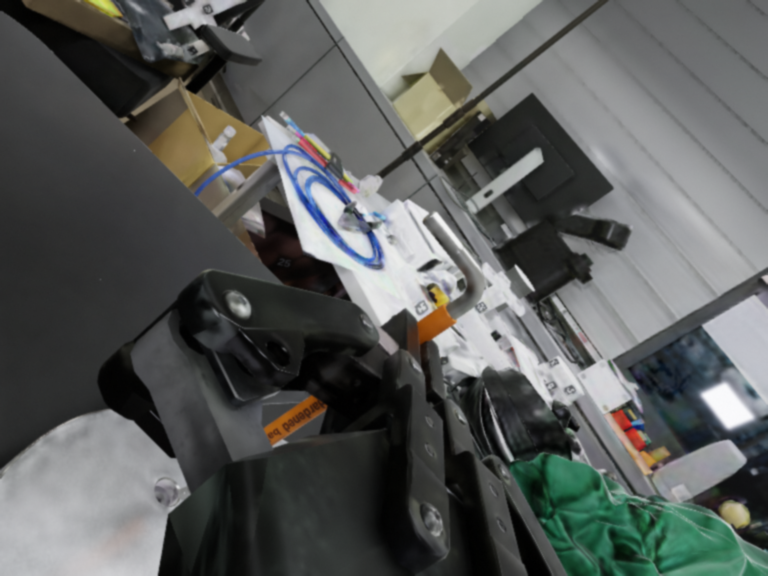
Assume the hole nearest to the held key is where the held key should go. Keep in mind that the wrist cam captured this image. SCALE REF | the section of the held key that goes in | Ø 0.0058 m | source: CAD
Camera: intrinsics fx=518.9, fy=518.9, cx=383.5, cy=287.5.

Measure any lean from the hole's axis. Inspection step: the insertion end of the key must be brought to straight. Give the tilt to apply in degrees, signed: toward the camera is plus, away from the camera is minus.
2.1°
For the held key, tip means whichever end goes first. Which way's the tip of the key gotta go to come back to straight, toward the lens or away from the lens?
Toward
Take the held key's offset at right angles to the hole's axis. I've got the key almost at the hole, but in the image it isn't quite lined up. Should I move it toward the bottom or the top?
top
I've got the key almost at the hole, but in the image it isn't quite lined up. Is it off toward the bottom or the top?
bottom
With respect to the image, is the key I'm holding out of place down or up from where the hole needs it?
down
